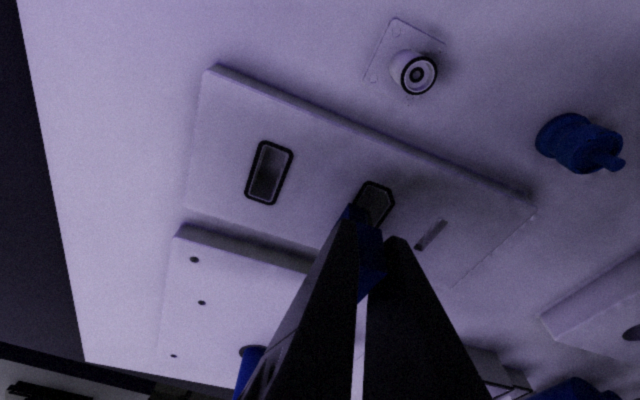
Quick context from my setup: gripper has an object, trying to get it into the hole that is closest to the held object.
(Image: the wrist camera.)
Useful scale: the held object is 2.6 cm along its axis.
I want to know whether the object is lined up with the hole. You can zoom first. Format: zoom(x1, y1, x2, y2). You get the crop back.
zoom(290, 150, 420, 280)
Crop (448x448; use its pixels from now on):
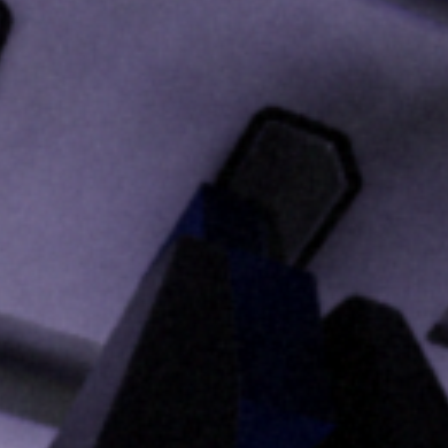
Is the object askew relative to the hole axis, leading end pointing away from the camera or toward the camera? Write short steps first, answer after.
Leading end at (203, 247)
10 mm back along its center line: (205, 322)
If it were straight, that would be at (209, 314)
The difference has a component of 7.4 px away from the camera
At about 7.61 px/mm, that's 7.4 / 7.61 = 1.0 mm
Its tail end leans asin(1.0 / 10) = 6° that way, so its leading end points toward the camera
Answer: Toward
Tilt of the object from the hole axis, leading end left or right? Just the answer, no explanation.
Right
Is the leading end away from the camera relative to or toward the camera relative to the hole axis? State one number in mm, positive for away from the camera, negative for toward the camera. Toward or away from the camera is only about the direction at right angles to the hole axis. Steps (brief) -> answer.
Leading end at (203, 247), hole at (271, 211)
Gap along the axis ≈ 1.3 mm
Pushed straight in, it lands at (202, 240)
Its miss has a component of 18.8 px away from the camera
Scale that way ≈ 7.5 px/mm
Offset = 18.8 / 7.5 = 2.5 mm
Answer: +2.5
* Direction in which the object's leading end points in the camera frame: [0.06, -0.66, 0.75]
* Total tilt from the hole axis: 7°
